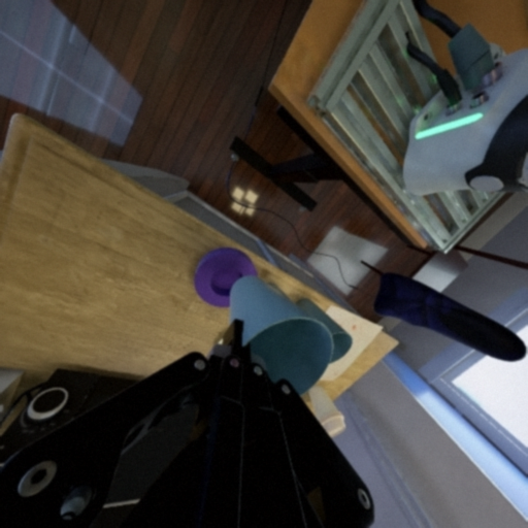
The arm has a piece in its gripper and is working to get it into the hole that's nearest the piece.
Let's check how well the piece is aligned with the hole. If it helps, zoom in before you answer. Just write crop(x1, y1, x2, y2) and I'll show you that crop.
crop(150, 220, 380, 450)
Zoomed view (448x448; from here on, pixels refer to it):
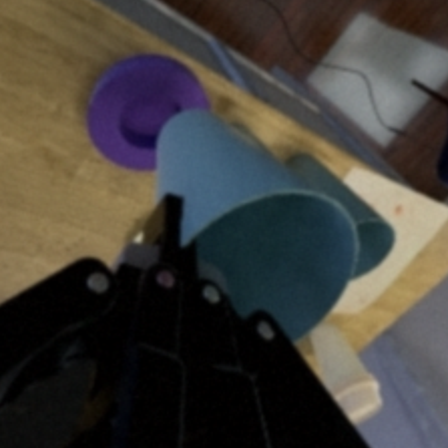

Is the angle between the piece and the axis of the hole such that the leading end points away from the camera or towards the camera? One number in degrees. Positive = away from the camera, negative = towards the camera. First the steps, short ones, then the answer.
Leading end at (192,141)
50 mm back along its center line: (211,178)
If it were straight, that would be at (205,187)
The difference has a component of 7.6 px towards the camera
At about 1.24 px/mm, that's 7.6 / 1.24 = 6.1 mm
Its tail end leans asin(6.1 / 50) = 7° that way, so its leading end points away from the camera
Answer: 7

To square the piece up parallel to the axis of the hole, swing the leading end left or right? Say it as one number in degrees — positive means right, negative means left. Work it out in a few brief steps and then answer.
Leading end at (192,141)
50 mm back along its center line: (211,178)
If it were straight, that would be at (205,187)
The difference has a component of 7.1 px right
At about 1.64 px/mm, that's 7.1 / 1.64 = 4.3 mm
Its tail end leans asin(4.3 / 50) = 5° that way, so its leading end points left
Answer: 5

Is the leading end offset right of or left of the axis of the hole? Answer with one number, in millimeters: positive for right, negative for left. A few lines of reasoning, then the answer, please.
Leading end at (192,141), hole at (152,122)
Gap along the axis ≈ 70.1 mm
Pushed straight in, it lands at (181,97)
Its miss has a component of 33.0 px right
Scale that way ≈ 1.08 px/mm
Offset = 33.0 / 1.08 = 30.6 mm
Answer: 30.6
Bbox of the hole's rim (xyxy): [118, 93, 184, 149]
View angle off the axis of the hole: 32 degrees
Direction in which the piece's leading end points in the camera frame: [-0.31, -0.30, 0.90]
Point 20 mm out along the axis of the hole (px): (153,134)
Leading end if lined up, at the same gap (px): (156,171)
